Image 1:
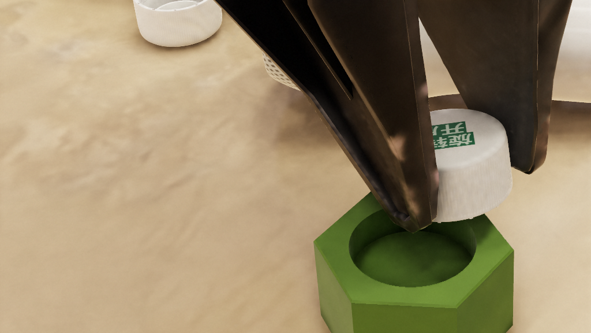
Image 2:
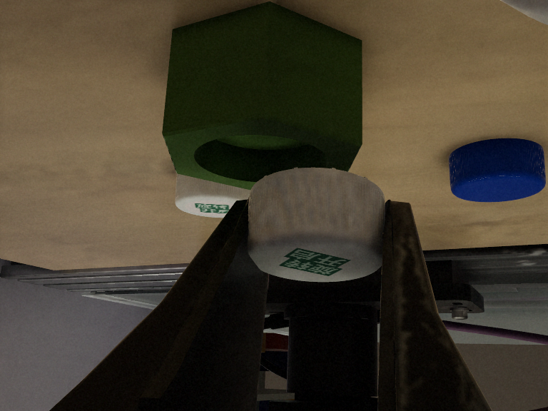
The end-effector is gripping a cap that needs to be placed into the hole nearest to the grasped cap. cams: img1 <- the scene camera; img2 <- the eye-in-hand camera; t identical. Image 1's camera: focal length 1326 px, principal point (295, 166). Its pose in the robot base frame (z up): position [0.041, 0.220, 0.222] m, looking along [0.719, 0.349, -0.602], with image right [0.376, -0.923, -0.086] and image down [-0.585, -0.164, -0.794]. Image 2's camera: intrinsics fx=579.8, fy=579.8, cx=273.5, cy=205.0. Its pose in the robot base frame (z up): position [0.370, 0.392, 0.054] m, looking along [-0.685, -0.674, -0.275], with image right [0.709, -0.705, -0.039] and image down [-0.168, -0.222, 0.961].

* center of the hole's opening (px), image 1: (412, 243)
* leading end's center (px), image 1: (451, 189)
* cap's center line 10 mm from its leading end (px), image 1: (446, 154)
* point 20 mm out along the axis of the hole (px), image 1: (409, 180)
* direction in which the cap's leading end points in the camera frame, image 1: [0.17, 0.86, 0.49]
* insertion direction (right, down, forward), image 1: [0.09, 0.79, 0.60]
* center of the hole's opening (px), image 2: (261, 161)
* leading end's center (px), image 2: (316, 198)
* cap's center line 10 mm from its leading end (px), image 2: (314, 239)
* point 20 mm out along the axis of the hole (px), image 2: (257, 244)
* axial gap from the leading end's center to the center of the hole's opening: 9.6 mm
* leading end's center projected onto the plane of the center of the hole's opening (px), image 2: (317, 158)
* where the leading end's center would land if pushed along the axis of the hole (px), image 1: (451, 219)
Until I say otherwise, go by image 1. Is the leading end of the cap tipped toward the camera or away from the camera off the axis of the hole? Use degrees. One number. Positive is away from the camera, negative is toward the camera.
-7
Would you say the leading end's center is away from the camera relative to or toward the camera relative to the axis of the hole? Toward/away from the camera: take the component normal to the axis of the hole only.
away
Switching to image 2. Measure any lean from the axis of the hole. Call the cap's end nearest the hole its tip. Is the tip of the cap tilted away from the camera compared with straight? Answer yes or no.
yes
